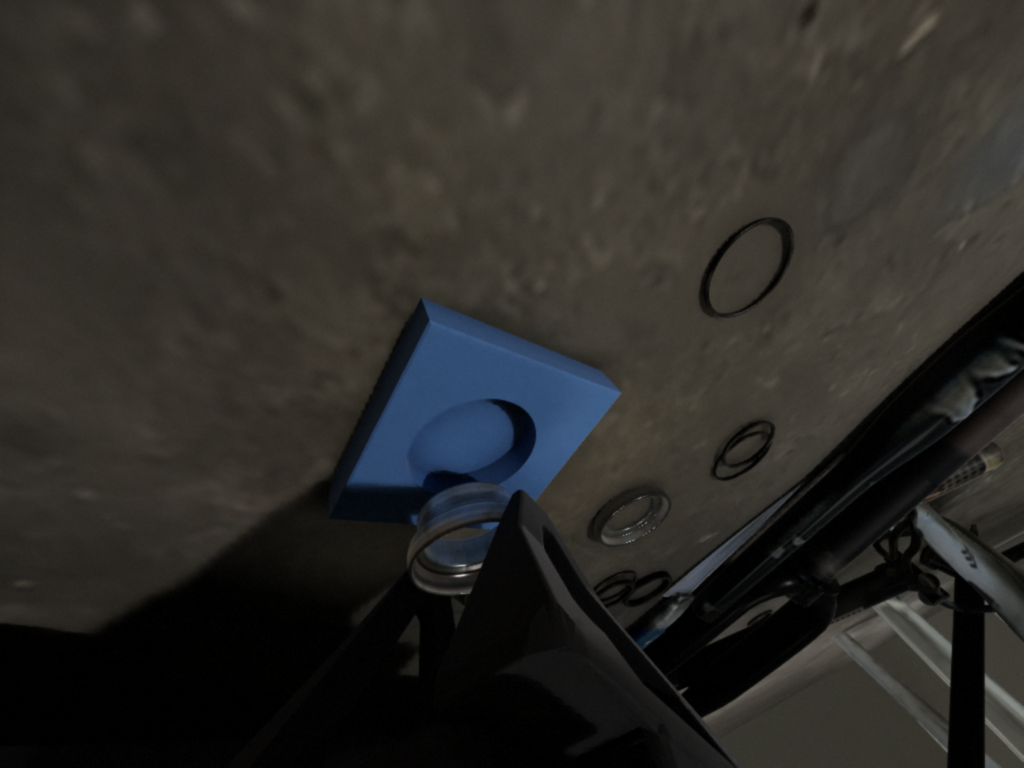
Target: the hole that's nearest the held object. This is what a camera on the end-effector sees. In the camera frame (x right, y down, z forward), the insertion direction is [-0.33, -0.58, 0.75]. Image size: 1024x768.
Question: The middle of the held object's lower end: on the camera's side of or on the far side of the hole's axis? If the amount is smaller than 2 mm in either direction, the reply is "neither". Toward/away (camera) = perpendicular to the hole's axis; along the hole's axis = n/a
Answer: Far side
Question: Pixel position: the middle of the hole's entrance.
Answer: (474, 451)
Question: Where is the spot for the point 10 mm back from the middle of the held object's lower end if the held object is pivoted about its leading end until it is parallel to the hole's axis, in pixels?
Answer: (474, 538)
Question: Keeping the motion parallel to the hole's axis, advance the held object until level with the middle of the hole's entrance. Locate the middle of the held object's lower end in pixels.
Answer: (460, 493)
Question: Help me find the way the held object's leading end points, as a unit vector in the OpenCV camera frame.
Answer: [-0.26, -0.59, 0.76]
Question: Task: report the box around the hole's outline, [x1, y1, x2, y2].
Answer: [406, 398, 536, 496]
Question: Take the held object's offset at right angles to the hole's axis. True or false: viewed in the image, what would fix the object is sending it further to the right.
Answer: True
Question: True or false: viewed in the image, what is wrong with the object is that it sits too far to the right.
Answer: False
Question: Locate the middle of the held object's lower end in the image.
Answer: (466, 513)
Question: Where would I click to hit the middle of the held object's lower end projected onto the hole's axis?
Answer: (481, 471)
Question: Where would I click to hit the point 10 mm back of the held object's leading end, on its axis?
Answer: (472, 539)
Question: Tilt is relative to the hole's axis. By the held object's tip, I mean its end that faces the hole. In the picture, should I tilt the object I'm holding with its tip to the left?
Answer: Yes
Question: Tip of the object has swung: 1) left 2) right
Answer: 2
